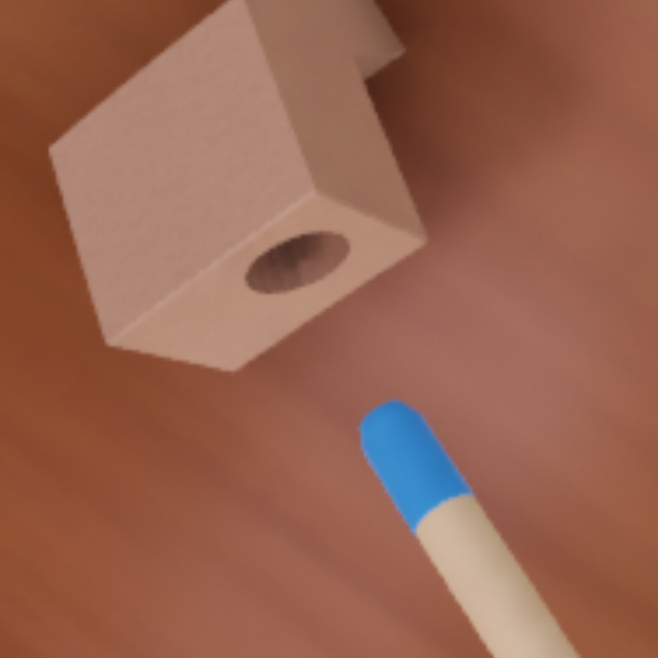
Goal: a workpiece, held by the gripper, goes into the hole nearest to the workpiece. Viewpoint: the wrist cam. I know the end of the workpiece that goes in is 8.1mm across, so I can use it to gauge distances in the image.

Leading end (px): [381, 417]
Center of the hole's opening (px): [297, 263]
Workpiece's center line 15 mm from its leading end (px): [447, 519]
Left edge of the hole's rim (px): [245, 284]
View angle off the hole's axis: 62.9°
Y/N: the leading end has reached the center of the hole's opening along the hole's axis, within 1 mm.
No
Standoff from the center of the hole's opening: 22.9 mm
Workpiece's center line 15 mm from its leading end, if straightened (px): [428, 533]
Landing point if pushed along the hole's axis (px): [318, 252]
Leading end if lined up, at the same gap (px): [360, 428]
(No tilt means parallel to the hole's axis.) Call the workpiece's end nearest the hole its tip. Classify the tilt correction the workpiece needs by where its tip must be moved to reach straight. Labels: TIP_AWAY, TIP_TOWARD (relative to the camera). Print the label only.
TIP_TOWARD
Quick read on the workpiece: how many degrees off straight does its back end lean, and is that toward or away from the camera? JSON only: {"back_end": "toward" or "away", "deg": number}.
{"back_end": "toward", "deg": 5.9}
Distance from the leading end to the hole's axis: 2.8 mm
